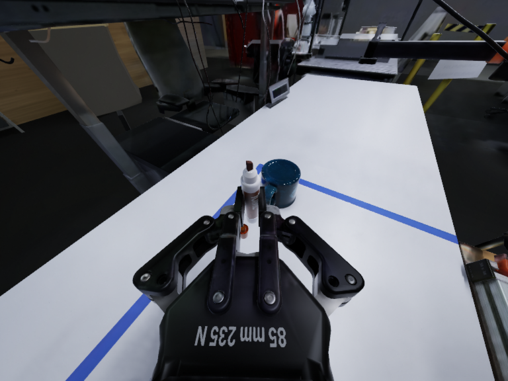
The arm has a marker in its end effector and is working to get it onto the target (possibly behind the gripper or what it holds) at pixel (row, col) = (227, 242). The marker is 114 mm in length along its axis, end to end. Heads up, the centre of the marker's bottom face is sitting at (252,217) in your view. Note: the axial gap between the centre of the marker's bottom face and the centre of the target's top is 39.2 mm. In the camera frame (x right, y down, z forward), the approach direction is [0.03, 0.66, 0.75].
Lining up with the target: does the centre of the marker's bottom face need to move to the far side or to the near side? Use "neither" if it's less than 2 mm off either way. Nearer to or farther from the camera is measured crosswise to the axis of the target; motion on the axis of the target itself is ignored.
far side

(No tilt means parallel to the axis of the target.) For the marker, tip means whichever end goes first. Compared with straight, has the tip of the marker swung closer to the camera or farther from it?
farther

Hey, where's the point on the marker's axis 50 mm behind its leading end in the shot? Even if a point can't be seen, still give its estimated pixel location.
(251,200)

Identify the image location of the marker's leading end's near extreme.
(253,223)

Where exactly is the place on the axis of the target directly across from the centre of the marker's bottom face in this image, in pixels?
(240,214)

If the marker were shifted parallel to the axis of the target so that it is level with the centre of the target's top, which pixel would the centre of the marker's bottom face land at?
(253,230)
